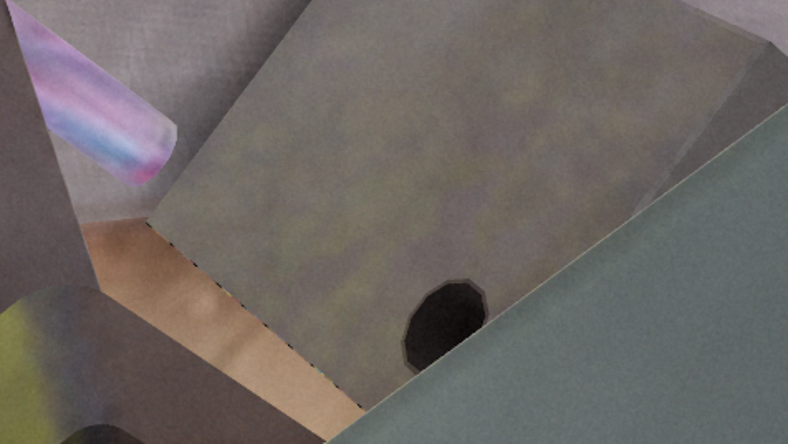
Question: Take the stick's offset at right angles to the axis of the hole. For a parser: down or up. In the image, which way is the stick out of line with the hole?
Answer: down
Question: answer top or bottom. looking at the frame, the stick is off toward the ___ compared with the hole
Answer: bottom
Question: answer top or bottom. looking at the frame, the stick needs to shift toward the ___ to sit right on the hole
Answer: top
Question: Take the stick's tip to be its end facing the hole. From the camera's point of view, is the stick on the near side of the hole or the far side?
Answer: The near side.
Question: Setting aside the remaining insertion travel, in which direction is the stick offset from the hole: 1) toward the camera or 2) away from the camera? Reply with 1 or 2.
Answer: 1
